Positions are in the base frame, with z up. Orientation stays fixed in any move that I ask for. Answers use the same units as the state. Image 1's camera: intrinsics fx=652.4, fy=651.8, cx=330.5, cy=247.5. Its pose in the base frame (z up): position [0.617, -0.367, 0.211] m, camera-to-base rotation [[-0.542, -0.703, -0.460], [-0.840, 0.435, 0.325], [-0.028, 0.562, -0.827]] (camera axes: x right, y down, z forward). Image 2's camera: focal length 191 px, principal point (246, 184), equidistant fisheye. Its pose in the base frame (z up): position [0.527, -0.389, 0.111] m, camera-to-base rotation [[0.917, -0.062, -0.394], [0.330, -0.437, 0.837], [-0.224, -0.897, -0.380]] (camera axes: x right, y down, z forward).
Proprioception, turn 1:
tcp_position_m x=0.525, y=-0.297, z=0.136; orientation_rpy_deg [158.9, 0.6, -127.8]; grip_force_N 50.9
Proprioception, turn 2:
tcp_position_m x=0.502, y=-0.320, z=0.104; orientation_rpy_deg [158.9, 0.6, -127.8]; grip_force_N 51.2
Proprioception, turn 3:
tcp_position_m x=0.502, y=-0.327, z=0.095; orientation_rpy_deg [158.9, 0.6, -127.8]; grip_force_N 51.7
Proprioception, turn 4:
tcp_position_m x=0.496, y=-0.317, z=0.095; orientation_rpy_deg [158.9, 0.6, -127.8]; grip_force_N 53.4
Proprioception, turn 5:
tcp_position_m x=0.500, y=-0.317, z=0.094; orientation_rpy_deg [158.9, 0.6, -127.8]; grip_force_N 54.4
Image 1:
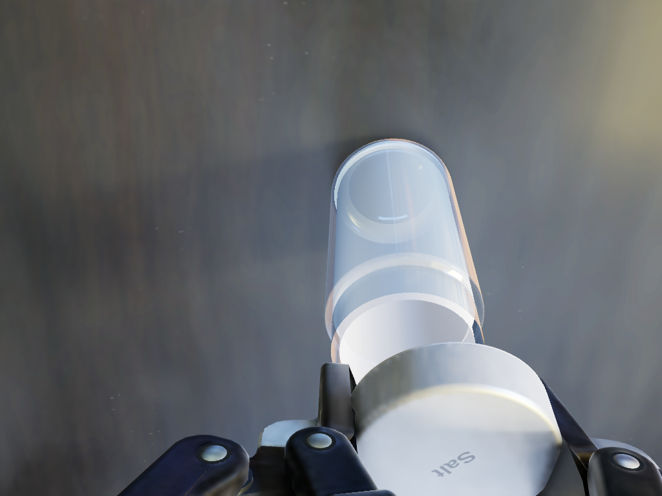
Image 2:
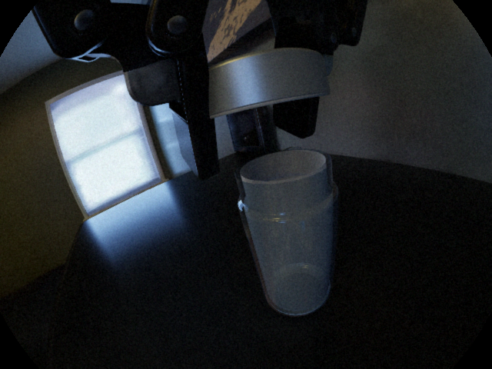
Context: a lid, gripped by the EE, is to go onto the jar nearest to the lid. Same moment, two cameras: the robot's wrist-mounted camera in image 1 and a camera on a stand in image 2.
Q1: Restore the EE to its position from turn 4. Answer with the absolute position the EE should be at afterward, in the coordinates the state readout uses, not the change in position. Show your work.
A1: Now at x=0.500, y=-0.317, z=0.094
Move by x=-0.004, y=0.000, z=0.001
x: 0.500 - 0.004 = 0.496
y: -0.317 + 0.000 = -0.317
z: 0.094 + 0.001 = 0.095
Final answer: x=0.496, y=-0.317, z=0.095
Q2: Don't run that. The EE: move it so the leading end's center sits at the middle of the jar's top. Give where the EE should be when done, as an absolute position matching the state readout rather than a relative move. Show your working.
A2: Now at x=0.500, y=-0.317, z=0.094
Move by x=0.001, y=0.008, z=-0.035
x: 0.500 + 0.001 = 0.501
y: -0.317 + 0.008 = -0.309
z: 0.094 - 0.035 = 0.059
Final answer: x=0.501, y=-0.309, z=0.059
